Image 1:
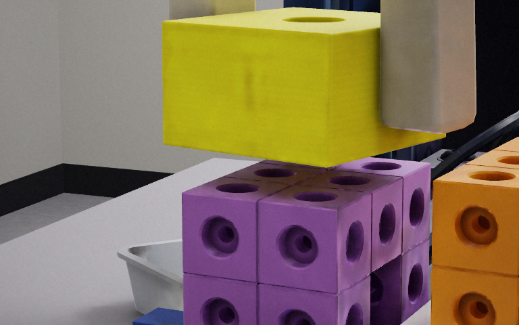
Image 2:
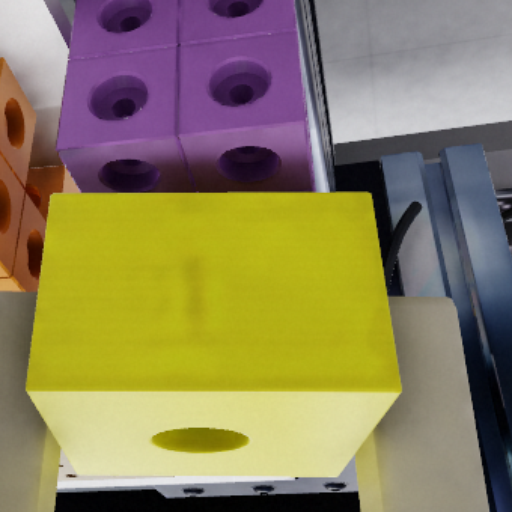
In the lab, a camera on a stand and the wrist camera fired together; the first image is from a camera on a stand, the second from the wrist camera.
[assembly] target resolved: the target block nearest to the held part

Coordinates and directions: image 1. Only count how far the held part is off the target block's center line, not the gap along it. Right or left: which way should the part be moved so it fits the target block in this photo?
right
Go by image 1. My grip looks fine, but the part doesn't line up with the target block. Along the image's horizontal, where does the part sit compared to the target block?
To the left of it.
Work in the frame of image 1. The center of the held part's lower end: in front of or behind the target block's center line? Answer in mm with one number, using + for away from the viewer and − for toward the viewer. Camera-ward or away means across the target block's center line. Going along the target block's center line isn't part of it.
-2
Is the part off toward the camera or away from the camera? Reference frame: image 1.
toward the camera
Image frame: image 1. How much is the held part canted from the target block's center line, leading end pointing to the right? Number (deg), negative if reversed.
-0.4
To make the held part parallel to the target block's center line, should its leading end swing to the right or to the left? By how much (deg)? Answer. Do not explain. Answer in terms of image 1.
right, 0.4°
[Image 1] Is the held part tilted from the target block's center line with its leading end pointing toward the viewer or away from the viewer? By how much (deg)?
toward, 0.8°
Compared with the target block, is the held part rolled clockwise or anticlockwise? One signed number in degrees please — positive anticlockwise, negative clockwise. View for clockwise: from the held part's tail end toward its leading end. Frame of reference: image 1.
-10.6
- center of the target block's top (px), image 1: [311, 176]
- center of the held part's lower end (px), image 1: [306, 141]
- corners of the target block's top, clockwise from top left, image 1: [179, 192], [289, 149], [432, 162], [338, 209]
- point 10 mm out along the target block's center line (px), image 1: [311, 136]
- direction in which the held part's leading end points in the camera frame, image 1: [0.00, 0.98, 0.18]
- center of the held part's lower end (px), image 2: [208, 266]
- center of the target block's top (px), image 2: [208, 227]
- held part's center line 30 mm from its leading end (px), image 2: [210, 441]
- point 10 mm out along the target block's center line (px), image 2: [209, 275]
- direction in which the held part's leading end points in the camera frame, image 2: [0.01, -0.82, 0.58]
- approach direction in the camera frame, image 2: [0.01, -0.81, 0.59]
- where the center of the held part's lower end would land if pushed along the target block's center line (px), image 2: [207, 221]
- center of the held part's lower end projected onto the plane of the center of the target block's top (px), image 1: [306, 178]
